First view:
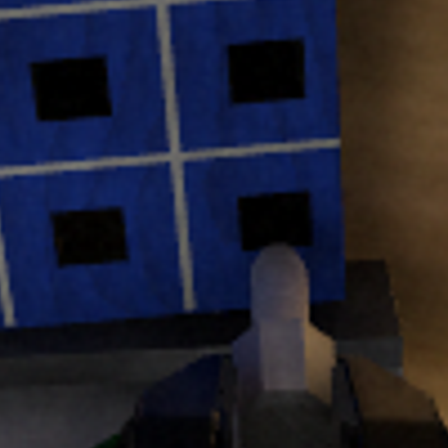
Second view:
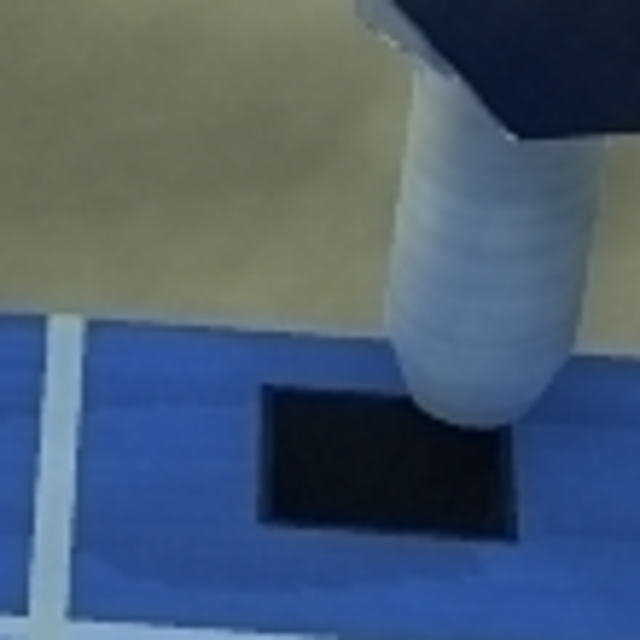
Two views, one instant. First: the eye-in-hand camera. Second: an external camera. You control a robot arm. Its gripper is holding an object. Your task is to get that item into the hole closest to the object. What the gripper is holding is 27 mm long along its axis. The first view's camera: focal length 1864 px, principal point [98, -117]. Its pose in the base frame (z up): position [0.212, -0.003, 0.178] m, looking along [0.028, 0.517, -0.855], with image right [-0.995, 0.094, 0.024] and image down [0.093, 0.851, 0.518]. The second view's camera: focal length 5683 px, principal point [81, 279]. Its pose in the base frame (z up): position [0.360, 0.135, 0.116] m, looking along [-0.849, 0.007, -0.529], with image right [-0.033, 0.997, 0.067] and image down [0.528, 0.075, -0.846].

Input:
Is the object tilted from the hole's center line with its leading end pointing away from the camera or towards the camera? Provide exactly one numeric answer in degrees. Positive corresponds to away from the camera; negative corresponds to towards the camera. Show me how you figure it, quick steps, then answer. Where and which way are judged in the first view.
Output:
If it were straight, the object would be seen about 43° from end-on
It's seen about 43° from end-on
Its tail end leans 43 - 43 = 0°
Answer: 0
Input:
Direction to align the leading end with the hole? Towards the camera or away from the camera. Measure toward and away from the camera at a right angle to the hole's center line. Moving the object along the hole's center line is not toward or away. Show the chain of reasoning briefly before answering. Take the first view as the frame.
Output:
The first view: leading end at [277, 254], hole at [275, 220]
The second view: leading end at [470, 394], hole at [386, 462]
Let g be the gap along the axis, d the offset away from the first view's camera, and s the offset to the right in the first view
s ≈ -0.3 mm
In the first view it looks 3.9 mm out along the axis: 0.67 g + 0.74 d = 3.9
In the second view it looks 2.5 mm across the axis (right is positive): 0.99 d - 0.15 s = 2.5
Solving: g = 3.1 mm, d = 2.5 mm
Answer: towards
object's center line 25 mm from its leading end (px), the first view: [286, 419]
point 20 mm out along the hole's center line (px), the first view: [294, 344]
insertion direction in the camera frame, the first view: [-0.02, -0.52, 0.86]
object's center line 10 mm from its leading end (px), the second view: [506, 148]
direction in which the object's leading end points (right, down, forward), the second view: [-0.08, 0.81, 0.59]
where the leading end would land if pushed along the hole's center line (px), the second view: [460, 471]
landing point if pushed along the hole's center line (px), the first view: [275, 236]
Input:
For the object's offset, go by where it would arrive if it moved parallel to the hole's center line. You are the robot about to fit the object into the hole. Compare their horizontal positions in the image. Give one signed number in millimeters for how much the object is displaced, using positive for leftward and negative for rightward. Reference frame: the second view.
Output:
-2.5 mm
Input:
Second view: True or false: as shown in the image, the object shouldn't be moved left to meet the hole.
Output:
False
